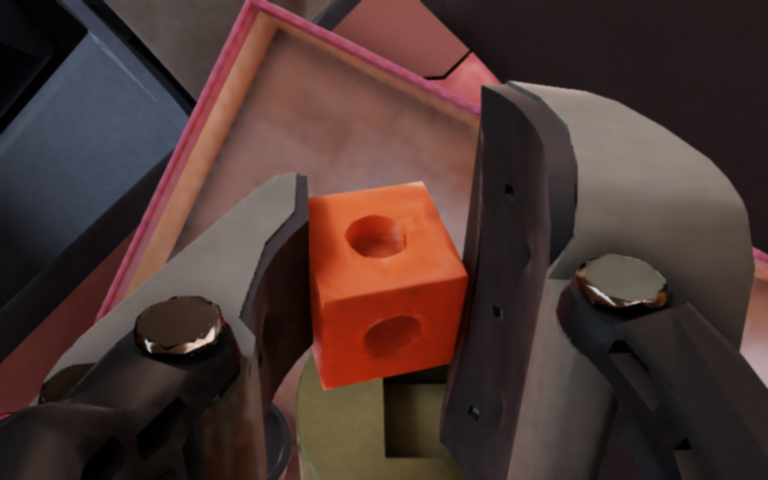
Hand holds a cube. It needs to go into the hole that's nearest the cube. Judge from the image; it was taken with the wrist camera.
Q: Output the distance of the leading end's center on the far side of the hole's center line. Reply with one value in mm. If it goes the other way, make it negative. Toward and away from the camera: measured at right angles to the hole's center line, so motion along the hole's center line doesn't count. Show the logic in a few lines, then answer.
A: Leading end at (371, 326), hole at (445, 401)
Gap along the axis ≈ 29.9 mm
Pushed straight in, it lands at (368, 427)
Its miss has a component of 35.0 px closer to the camera
Scale that way ≈ 4.66 px/mm
Offset = 35.0 / 4.66 = 7.5 mm
=> -7.5
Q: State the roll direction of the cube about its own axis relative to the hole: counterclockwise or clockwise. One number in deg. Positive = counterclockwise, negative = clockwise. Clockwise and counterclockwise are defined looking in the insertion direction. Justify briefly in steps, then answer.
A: Across its leading end, its midline runs from (308, 338) to (431, 314)
Matched to the hole, that would run from (307, 325) to (434, 327)
So it's rolled about 15° counterclockwise
=> 15
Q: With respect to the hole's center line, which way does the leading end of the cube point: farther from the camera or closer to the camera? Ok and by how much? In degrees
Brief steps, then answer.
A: Leading end at (371, 326)
10 mm back along its center line: (374, 283)
If it were straight, that would be at (372, 283)
The difference has a component of 0.5 px farther from the camera
At about 5.16 px/mm, that's 0.5 / 5.16 = 0.1 mm
Its back end leans asin(0.1 / 10) = 1° that way, so its leading end points closer to the camera
=> 1 deg closer
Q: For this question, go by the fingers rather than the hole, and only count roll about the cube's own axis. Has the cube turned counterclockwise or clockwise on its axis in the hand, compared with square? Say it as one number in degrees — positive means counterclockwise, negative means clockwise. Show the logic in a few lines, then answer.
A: Across its leading end, its midline runs from (308, 338) to (431, 314)
Square in the fingers, that would run from (307, 324) to (434, 328)
So it's rolled about 15° counterclockwise
=> 15
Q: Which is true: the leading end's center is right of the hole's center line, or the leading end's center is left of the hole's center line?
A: Left
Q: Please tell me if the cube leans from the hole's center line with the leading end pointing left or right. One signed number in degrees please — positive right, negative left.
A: -1
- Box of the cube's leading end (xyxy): [295, 270, 452, 391]
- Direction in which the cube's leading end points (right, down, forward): [-0.06, 0.71, 0.70]
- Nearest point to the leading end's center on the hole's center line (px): (461, 298)
